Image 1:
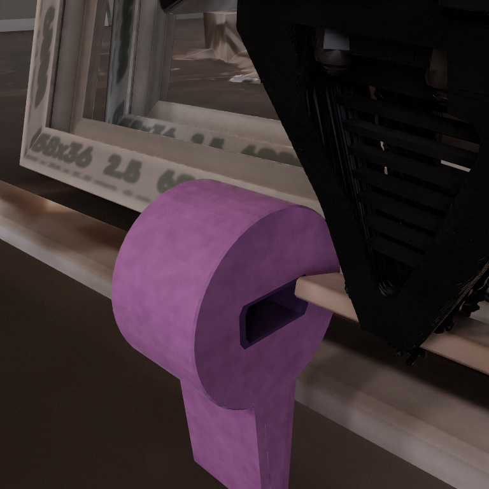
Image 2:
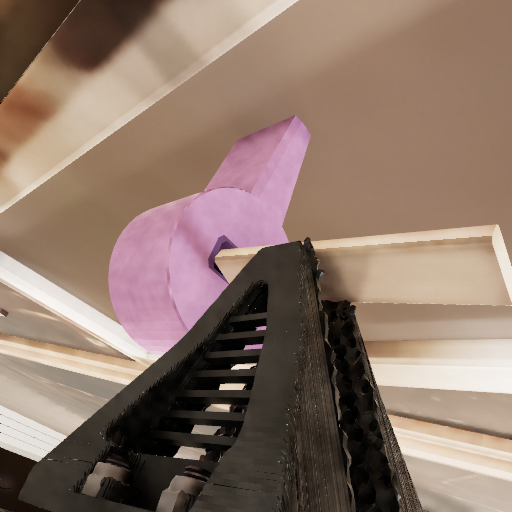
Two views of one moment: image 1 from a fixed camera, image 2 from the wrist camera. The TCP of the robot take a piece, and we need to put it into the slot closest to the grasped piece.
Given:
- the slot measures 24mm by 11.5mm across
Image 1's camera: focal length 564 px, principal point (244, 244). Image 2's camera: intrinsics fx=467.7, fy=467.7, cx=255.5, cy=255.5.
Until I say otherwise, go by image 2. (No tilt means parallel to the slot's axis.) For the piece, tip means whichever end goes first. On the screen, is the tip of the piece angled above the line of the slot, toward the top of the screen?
Yes
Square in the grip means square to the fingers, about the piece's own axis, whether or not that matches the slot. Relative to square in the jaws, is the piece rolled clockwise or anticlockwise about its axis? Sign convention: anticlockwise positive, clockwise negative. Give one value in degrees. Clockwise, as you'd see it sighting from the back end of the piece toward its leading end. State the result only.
-16
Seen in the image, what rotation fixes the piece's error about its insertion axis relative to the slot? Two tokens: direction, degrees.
anticlockwise 15
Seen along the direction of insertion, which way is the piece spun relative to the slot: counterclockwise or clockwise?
It's spun clockwise.
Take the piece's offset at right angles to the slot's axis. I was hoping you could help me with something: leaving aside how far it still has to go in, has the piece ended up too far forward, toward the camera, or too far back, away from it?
forward
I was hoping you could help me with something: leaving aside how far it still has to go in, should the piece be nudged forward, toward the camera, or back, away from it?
back
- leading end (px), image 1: (317, 284)
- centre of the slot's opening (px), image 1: (275, 310)
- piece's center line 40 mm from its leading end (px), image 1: (451, 334)
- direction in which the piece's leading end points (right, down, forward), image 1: [-0.67, -0.23, 0.70]
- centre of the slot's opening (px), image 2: (240, 272)
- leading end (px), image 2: (232, 275)
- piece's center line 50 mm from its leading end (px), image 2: (370, 270)
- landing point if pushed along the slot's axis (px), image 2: (216, 277)
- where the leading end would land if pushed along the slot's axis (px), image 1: (295, 275)
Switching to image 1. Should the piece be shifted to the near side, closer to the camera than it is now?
Yes
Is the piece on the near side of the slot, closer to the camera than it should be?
No
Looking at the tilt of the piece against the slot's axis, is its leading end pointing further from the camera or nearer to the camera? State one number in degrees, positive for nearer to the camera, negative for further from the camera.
-4
